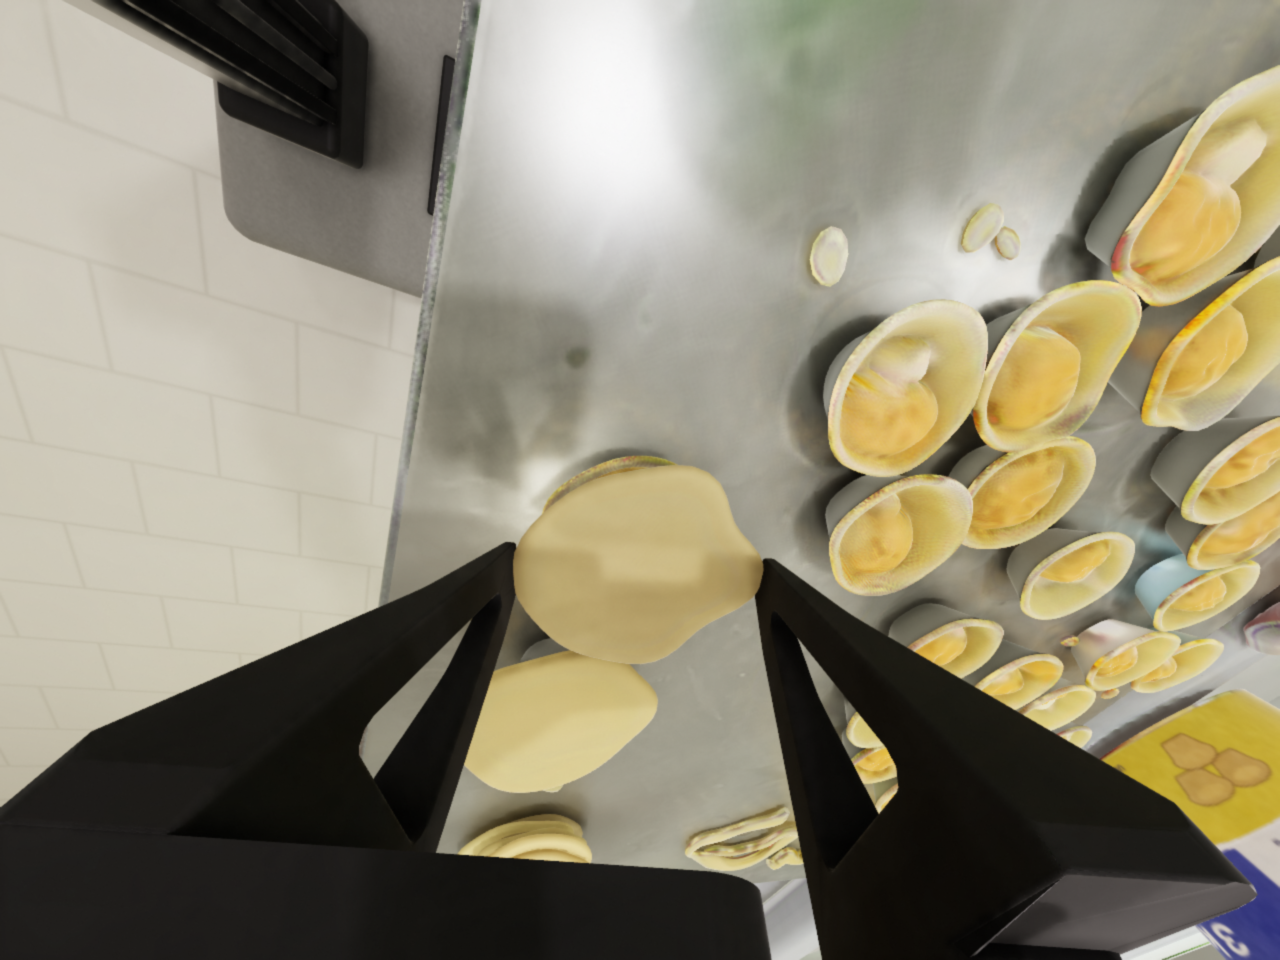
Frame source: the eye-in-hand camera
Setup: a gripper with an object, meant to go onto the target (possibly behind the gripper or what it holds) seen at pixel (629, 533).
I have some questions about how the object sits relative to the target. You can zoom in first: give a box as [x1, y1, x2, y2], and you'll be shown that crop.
[460, 350, 850, 740]
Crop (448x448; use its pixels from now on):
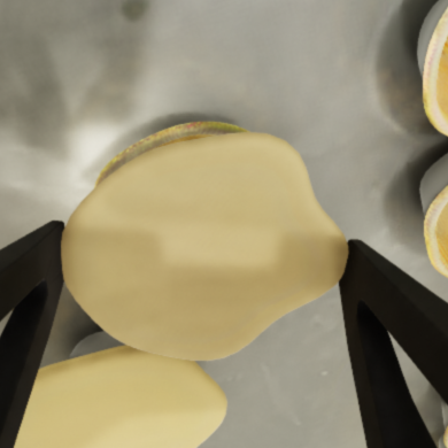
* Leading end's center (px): (211, 239)
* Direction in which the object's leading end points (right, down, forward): [0.03, -0.48, 0.87]
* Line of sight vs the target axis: 38 degrees
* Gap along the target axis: 0.0094 m
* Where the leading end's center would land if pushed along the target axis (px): (205, 216)
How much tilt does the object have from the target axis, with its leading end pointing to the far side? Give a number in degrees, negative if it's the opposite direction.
3
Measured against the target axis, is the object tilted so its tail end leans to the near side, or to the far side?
Near side
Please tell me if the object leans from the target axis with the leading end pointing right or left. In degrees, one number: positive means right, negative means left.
11
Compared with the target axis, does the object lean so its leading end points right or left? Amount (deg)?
Right, 11 degrees
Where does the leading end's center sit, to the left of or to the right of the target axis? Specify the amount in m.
Right, 0.0024 m
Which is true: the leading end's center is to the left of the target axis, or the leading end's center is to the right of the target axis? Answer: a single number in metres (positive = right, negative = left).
0.0024
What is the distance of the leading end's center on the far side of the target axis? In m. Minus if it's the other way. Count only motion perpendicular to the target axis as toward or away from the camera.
0.0027
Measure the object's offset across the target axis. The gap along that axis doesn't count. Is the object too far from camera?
Yes
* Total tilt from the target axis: 12 degrees
